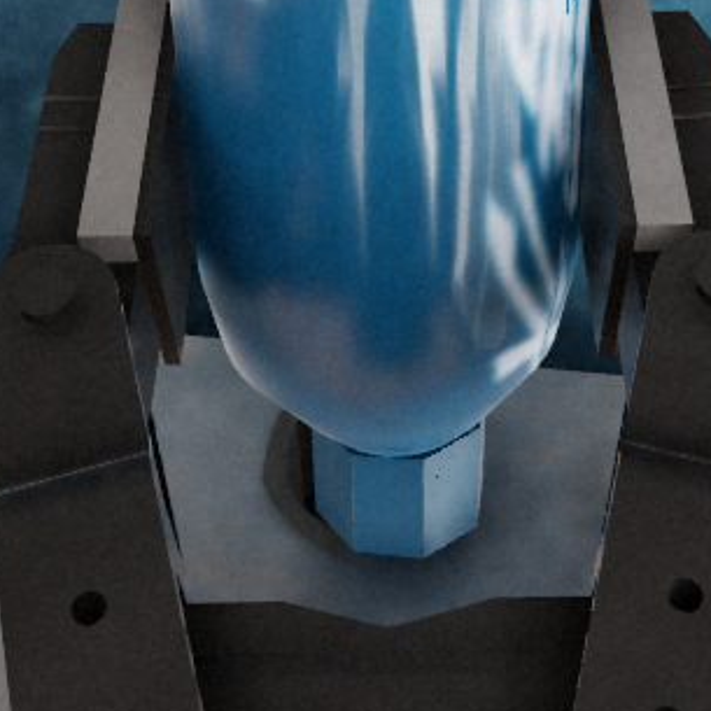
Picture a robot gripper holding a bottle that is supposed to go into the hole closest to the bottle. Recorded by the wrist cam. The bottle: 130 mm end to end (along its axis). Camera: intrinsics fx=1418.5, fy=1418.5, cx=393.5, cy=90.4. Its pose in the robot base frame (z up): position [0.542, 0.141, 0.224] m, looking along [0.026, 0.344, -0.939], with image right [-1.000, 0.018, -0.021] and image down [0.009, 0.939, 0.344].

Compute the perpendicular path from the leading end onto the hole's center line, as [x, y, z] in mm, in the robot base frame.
[3.8, -2.2, -6.7]

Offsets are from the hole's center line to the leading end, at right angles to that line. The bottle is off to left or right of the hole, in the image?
Right

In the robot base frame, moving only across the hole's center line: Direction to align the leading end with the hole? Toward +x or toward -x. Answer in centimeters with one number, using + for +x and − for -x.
0.4

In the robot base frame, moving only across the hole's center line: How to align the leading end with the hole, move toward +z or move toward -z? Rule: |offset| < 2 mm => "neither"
-z

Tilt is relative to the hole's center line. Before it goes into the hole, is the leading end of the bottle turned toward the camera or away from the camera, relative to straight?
toward

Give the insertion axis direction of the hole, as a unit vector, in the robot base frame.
[0.00, 0.95, -0.32]

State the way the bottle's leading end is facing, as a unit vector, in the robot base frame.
[0.00, 0.99, -0.16]

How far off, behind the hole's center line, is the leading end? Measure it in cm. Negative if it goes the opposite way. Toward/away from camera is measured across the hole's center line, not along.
-0.7

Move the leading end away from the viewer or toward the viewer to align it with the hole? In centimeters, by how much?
Away, 0.7 cm
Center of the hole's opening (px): (372, 456)
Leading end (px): (400, 494)
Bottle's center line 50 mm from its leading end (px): (390, 158)
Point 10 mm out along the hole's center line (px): (369, 407)
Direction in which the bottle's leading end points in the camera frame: [0.02, 0.87, 0.49]
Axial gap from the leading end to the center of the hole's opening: 0.2 cm
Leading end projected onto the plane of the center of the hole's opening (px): (400, 502)
